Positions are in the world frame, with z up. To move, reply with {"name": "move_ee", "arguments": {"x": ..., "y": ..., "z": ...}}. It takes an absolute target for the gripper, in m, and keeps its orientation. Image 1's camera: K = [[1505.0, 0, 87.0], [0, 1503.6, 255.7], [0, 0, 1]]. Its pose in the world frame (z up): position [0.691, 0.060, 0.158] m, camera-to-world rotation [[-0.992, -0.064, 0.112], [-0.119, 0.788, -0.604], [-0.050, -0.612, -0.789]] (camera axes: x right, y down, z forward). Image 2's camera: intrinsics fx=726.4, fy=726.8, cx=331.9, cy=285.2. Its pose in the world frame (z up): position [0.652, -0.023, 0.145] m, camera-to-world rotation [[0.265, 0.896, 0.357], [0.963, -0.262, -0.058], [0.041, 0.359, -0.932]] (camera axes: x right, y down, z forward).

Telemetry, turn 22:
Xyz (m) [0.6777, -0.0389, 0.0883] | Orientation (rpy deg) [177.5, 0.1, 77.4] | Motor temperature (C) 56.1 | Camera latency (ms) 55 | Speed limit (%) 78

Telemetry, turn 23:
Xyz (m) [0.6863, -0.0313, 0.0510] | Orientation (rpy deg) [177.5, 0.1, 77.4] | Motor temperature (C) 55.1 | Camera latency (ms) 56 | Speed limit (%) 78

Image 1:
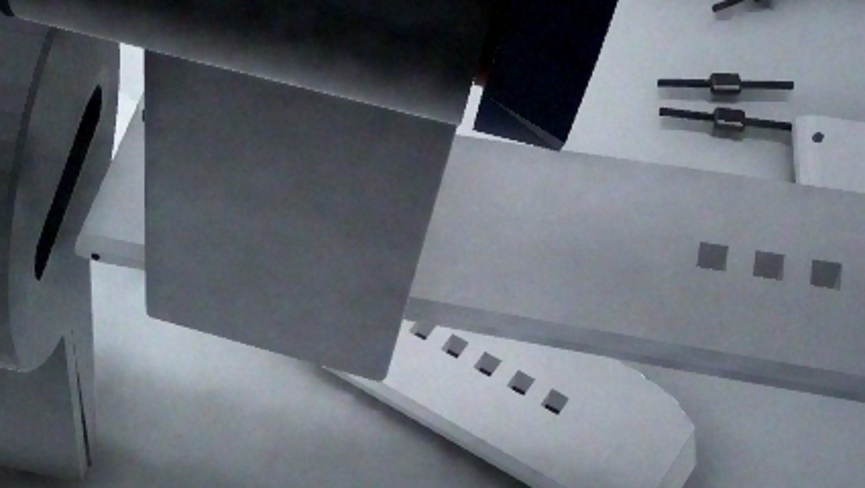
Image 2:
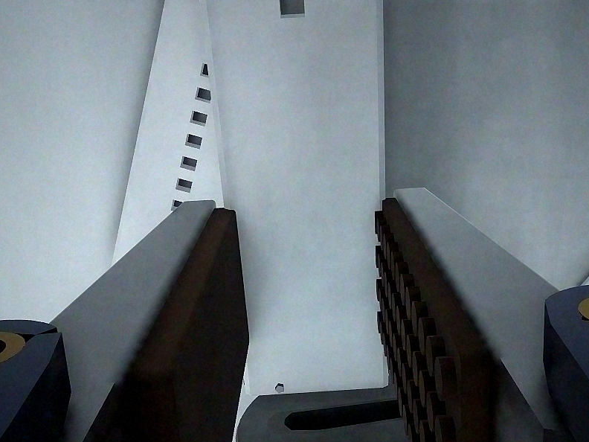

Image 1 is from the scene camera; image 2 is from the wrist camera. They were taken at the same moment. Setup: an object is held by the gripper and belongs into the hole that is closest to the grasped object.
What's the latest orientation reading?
[177.5, 0.1, 77.4]
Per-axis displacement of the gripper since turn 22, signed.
[0.0086, 0.0076, -0.0373]
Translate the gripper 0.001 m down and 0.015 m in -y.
{"name": "move_ee", "arguments": {"x": 0.6863, "y": -0.0463, "z": 0.0500}}
